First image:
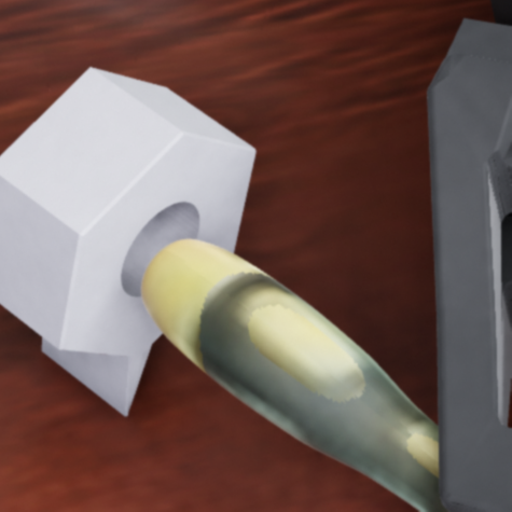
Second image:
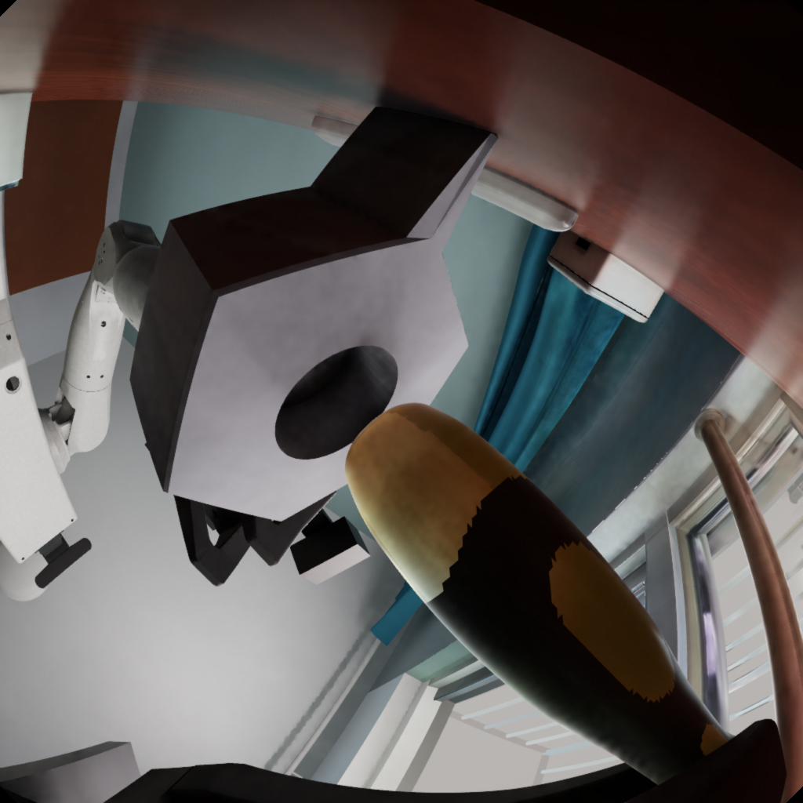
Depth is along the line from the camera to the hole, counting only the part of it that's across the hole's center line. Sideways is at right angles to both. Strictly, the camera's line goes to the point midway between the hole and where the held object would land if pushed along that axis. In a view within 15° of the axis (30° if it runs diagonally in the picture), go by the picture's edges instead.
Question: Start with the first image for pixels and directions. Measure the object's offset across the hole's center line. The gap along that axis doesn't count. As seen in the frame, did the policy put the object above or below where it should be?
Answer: Below
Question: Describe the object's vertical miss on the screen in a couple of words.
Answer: Too far down
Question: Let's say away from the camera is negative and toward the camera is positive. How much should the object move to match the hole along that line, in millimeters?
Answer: -3.4 mm
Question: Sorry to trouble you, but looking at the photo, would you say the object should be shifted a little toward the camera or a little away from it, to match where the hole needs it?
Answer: away
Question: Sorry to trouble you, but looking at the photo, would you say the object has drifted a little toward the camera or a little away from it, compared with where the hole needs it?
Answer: toward
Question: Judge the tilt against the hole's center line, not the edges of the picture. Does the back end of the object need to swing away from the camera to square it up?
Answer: Yes
